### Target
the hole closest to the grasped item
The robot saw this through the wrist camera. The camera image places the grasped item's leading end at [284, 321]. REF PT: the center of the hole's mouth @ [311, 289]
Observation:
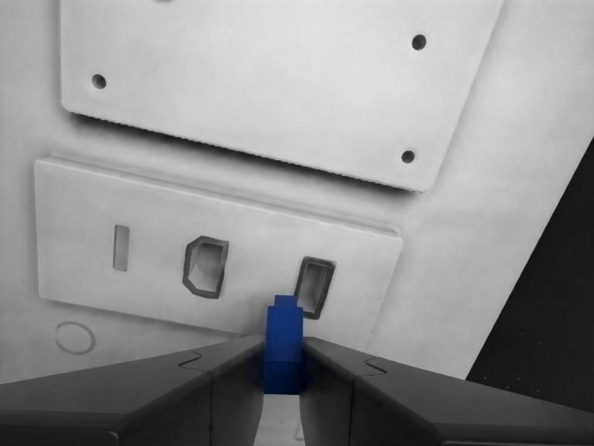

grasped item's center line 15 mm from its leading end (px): [283, 350]
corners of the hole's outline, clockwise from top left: [308, 262], [329, 267], [315, 314], [294, 310]
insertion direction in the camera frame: [-0.01, -0.36, 0.93]
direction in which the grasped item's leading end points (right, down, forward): [-0.01, -0.26, 0.97]
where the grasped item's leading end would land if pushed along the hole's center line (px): [285, 302]
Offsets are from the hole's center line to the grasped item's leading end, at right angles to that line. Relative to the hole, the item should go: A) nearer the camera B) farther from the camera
A
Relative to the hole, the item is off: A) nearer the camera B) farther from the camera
B
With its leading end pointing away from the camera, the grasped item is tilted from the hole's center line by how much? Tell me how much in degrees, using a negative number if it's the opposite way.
6.1
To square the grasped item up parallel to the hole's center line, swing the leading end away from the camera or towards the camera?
towards
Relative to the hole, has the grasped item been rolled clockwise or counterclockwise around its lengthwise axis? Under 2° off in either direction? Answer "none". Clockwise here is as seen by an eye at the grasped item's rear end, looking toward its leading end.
counterclockwise
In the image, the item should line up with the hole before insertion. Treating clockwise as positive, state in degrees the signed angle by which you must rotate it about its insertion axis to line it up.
+10.4°
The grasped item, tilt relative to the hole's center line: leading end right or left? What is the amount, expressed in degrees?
0.2° left
